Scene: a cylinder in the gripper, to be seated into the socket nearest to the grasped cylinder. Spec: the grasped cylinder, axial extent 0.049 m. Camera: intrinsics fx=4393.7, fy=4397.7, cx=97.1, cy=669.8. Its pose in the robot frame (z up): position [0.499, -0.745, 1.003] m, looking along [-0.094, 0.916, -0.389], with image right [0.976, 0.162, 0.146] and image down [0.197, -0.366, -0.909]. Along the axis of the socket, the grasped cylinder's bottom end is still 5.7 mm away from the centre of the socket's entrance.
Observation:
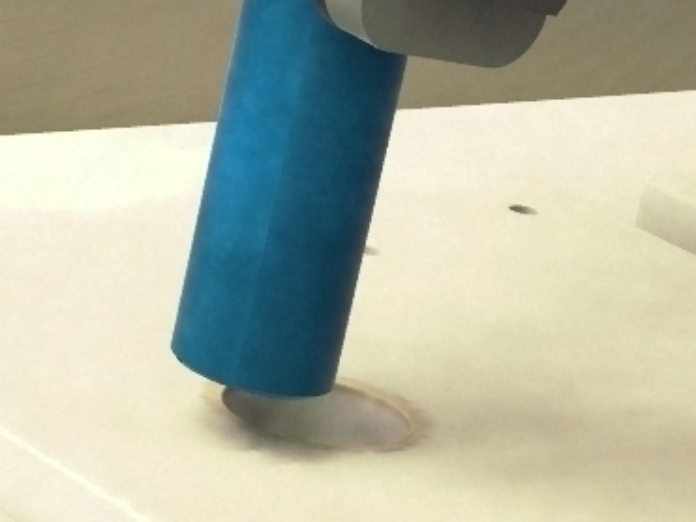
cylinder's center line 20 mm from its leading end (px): (296, 162)
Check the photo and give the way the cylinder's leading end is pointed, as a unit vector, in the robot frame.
[-0.04, -0.07, -1.00]
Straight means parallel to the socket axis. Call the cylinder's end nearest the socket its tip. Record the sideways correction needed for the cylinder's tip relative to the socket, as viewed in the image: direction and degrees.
Right, 2.7°
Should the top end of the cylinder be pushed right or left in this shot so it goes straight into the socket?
Left.
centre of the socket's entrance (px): (317, 409)
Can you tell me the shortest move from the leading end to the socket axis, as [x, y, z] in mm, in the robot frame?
[6.0, 10.0, 0.0]
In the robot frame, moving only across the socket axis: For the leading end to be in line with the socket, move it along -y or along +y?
+y
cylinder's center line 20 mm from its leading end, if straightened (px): (285, 164)
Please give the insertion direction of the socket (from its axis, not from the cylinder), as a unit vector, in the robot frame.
[0.00, 0.00, -1.00]
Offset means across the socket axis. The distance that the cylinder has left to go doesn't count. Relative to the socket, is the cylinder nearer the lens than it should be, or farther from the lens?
Nearer
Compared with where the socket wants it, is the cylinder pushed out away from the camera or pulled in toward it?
Pulled in
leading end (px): (250, 373)
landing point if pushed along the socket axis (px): (240, 431)
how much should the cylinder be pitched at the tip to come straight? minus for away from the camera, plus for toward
-3.6°
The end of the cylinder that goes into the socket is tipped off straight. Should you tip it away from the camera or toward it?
away
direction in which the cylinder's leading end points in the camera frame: [-0.20, 0.92, 0.33]
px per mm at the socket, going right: 10.7
